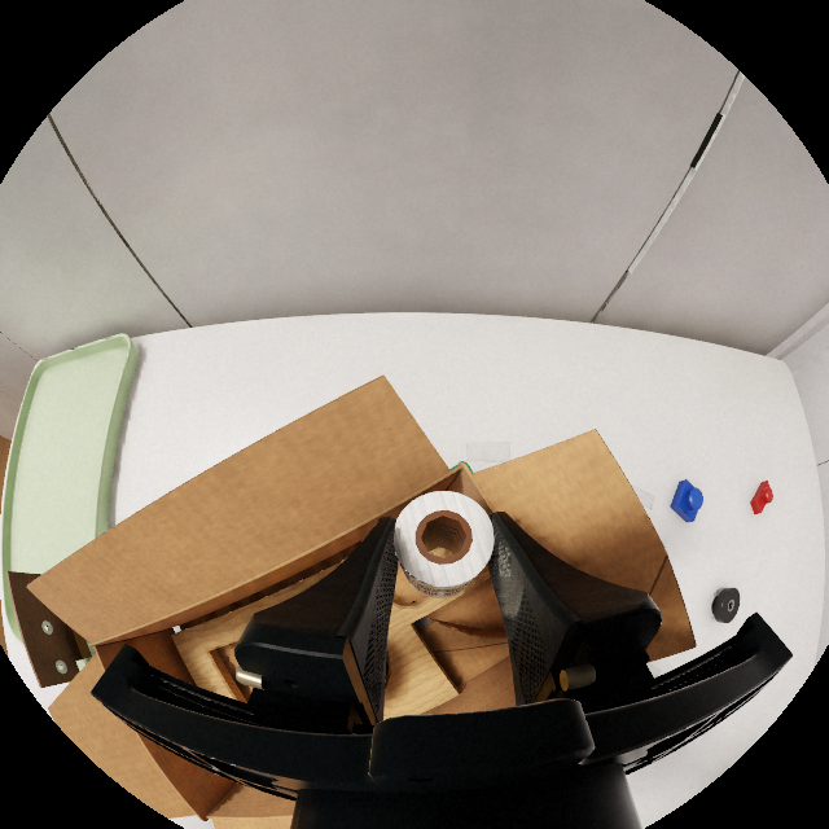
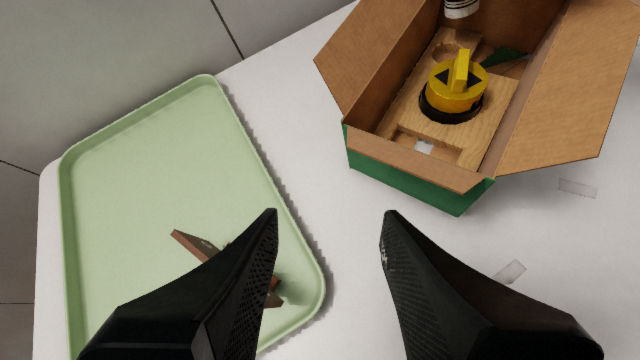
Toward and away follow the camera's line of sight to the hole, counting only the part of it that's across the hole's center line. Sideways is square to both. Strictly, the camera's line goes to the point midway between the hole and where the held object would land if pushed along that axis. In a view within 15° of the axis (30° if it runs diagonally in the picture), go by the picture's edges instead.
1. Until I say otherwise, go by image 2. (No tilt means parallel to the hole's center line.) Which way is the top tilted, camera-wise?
Away from the camera.
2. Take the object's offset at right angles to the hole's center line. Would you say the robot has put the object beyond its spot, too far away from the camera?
Yes
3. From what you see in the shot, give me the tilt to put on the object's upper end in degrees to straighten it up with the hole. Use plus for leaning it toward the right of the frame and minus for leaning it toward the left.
14°
